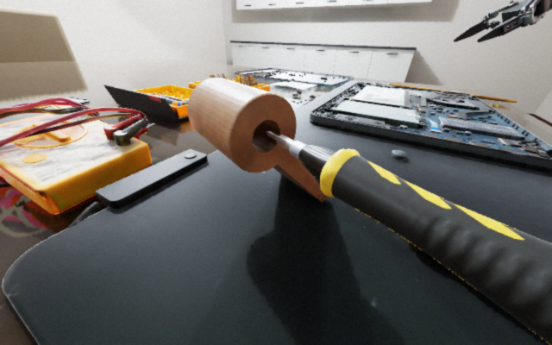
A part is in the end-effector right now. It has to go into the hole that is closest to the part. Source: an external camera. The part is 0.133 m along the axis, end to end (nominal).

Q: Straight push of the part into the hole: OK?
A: Yes. It's lined up and straight, so slide it straight in.
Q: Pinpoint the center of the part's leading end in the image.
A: (266, 131)
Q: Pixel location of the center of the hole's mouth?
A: (266, 136)
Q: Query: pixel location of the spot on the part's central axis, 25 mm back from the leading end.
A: (312, 157)
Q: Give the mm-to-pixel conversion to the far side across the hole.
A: 1.9
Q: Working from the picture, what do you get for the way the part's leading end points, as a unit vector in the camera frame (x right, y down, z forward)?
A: [-0.61, -0.45, 0.65]
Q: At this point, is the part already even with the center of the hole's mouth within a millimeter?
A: yes
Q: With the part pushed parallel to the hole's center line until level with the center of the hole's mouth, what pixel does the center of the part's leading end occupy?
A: (266, 131)
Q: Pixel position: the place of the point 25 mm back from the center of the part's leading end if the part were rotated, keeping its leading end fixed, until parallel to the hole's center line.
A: (312, 156)
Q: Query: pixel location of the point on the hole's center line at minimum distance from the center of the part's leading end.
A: (267, 136)
